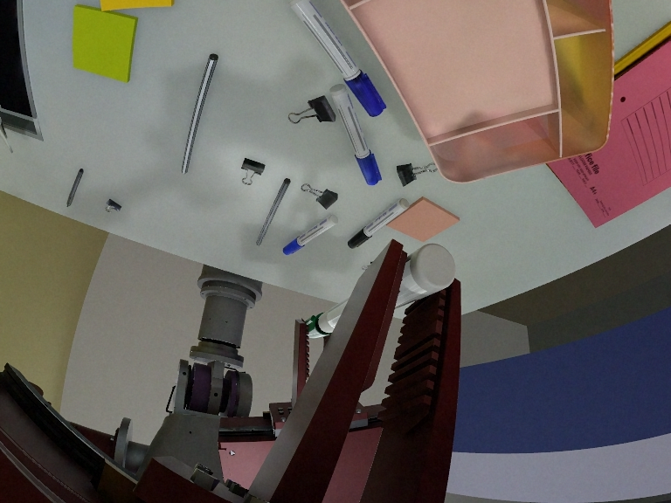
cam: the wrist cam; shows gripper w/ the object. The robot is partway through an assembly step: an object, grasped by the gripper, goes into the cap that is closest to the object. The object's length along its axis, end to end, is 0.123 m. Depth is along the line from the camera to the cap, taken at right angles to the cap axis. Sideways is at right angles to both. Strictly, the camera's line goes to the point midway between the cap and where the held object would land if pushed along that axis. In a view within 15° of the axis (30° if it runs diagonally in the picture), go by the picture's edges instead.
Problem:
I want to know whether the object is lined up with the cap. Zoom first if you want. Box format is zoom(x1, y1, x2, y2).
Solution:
zoom(280, 280, 380, 380)
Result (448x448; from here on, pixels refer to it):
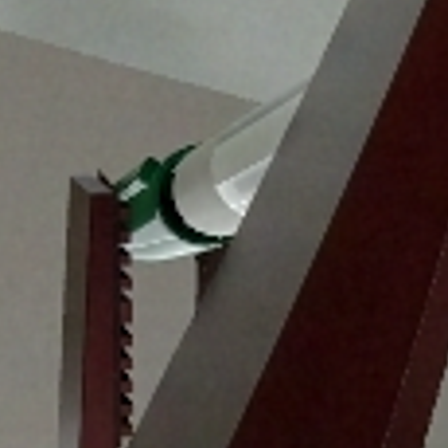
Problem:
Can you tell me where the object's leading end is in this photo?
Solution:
(217, 190)
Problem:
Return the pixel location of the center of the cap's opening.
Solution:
(205, 194)
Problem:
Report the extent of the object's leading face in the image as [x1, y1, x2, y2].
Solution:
[171, 144, 262, 237]
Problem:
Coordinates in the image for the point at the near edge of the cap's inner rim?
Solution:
(165, 217)
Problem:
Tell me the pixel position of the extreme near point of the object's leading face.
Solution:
(177, 212)
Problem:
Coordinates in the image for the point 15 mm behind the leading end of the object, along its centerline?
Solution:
(244, 176)
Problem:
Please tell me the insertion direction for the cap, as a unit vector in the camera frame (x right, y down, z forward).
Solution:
[-0.27, 0.36, 0.89]
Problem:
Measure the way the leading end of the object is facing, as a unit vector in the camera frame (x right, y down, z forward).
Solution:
[-0.27, 0.34, 0.90]
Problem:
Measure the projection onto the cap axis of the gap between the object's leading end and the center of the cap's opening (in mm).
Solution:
13.2
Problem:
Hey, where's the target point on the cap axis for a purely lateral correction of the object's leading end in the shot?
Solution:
(227, 182)
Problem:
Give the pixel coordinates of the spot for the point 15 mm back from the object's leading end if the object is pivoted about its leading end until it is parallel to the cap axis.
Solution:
(245, 174)
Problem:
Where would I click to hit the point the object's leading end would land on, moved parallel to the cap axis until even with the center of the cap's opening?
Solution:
(195, 202)
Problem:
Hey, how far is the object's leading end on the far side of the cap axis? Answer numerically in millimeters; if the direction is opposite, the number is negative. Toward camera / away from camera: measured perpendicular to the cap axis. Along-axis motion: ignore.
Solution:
-2.0
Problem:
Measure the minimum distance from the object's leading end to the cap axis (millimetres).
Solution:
2.0
